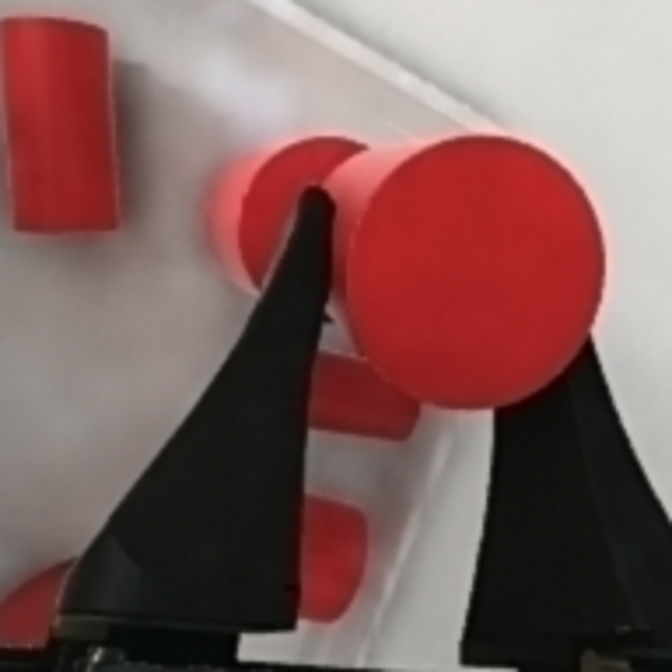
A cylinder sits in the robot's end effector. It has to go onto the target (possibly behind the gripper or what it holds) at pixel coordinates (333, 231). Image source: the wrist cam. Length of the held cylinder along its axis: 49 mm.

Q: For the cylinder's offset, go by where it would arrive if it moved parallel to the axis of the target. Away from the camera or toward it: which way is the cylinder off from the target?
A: away
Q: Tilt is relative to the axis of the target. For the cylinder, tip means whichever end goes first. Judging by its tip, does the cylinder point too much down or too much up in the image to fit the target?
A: up
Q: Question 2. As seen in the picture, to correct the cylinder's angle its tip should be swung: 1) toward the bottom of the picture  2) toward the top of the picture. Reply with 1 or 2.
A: 1
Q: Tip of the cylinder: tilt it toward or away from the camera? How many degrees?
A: Toward, 8°
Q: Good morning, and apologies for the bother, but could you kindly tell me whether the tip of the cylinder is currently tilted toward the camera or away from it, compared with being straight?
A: Away
